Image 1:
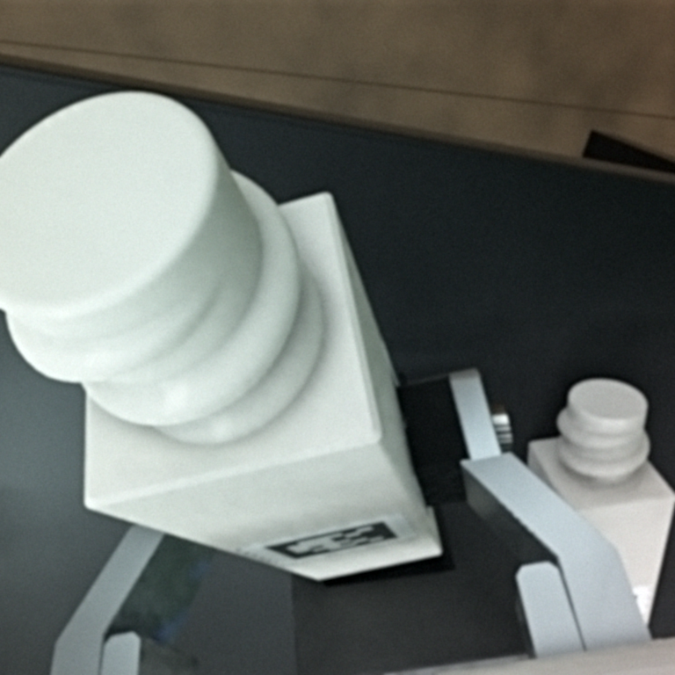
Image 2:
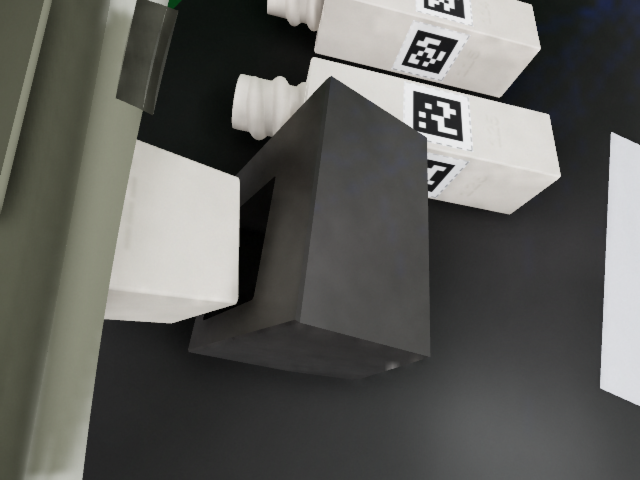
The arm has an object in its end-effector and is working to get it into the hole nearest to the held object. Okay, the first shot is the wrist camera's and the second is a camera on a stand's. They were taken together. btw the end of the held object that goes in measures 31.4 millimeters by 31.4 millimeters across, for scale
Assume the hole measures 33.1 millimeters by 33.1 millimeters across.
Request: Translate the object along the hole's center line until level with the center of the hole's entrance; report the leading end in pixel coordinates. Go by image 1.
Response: (367, 514)
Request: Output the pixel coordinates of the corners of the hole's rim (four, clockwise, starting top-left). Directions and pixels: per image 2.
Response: (226, 219), (276, 175), (253, 299), (202, 320)
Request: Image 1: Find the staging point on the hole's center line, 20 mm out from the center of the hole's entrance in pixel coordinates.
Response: (379, 482)
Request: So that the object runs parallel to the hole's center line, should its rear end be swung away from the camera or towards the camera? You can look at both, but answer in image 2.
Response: Away
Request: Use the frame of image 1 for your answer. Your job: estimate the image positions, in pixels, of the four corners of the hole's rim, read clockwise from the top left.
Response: (311, 466), (428, 451), (455, 570), (323, 587)
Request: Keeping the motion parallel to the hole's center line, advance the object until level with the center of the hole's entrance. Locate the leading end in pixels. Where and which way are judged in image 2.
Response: (234, 263)
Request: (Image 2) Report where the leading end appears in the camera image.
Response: (205, 254)
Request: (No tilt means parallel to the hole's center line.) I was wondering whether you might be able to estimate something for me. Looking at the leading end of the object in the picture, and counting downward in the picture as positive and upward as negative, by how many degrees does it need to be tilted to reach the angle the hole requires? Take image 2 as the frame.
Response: +5°
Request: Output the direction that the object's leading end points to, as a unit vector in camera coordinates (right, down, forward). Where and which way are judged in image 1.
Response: [0.21, 0.42, 0.88]
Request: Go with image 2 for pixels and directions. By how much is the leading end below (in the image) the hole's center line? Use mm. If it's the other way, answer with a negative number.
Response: 3.2
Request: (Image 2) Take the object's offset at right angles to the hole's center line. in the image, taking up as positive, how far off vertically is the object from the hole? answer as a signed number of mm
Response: -3.2 mm
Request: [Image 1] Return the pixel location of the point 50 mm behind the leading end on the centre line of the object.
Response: (320, 451)
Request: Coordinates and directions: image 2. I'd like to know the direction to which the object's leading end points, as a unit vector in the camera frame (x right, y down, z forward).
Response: [0.70, 0.21, 0.69]
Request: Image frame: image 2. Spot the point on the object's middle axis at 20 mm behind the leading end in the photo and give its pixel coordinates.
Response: (125, 237)
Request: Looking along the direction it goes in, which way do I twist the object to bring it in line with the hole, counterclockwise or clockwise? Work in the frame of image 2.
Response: Twist it 2° clockwise.
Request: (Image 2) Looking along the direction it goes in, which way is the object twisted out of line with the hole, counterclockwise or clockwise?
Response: It's twisted 2° counterclockwise out of line.
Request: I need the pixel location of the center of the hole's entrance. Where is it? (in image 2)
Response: (237, 251)
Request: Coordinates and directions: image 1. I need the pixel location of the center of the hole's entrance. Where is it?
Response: (379, 514)
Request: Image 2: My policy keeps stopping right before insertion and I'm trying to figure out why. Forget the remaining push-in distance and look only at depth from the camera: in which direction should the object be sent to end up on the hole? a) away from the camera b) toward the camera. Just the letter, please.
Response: a
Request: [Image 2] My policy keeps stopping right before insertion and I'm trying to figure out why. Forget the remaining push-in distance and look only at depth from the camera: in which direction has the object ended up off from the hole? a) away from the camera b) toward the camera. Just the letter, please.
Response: b
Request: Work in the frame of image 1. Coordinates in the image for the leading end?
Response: (366, 502)
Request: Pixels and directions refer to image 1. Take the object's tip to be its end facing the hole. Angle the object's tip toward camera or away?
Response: toward
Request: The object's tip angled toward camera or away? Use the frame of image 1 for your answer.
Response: away
